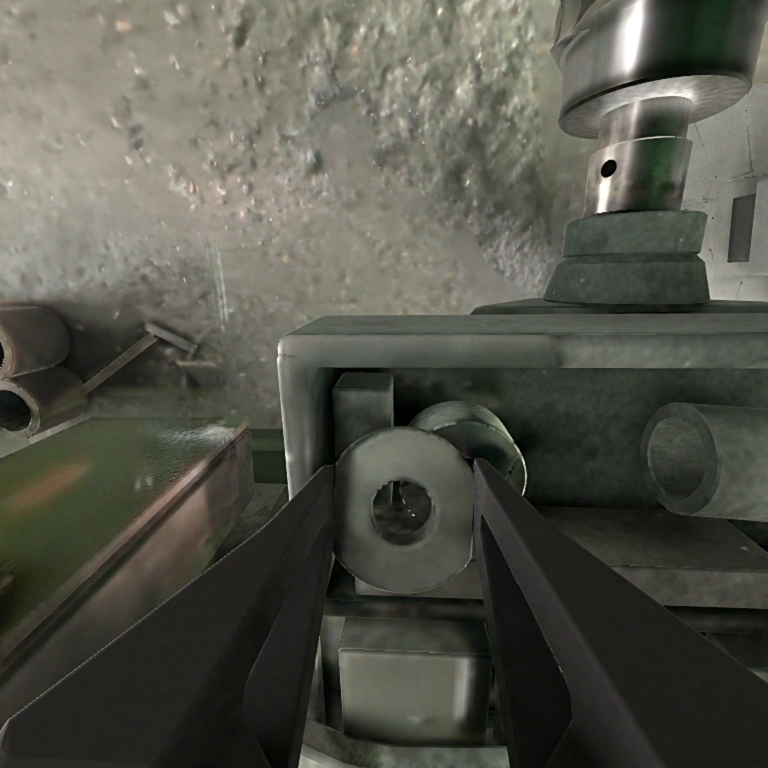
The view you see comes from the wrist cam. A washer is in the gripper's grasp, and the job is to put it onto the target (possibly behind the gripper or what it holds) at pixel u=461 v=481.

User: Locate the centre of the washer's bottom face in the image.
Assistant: (402, 503)
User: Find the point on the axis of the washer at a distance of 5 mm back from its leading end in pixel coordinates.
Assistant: (401, 509)
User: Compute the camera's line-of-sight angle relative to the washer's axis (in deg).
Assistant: 17.8 degrees
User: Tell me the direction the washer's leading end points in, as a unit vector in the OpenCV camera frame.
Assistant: [0.06, -0.01, 1.00]
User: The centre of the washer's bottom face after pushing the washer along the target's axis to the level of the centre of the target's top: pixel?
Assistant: (402, 487)
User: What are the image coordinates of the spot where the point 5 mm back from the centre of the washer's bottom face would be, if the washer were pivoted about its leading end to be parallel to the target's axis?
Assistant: (401, 514)
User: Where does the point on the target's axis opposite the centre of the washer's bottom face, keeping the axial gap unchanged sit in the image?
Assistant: (466, 498)
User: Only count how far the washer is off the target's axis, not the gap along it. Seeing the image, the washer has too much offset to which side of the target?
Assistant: The left
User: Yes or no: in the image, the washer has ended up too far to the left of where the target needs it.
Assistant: Yes
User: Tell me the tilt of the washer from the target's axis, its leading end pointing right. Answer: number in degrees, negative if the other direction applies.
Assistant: -2.1
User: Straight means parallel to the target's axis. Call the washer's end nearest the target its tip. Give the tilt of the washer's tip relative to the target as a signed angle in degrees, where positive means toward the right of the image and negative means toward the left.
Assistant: -2.1°
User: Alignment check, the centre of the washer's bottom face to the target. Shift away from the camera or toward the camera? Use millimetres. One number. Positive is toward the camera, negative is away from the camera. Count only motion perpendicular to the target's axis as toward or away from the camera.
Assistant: 0.1
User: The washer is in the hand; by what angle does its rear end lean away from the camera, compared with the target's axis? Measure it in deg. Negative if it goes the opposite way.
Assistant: -15.4
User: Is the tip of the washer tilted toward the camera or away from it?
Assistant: away
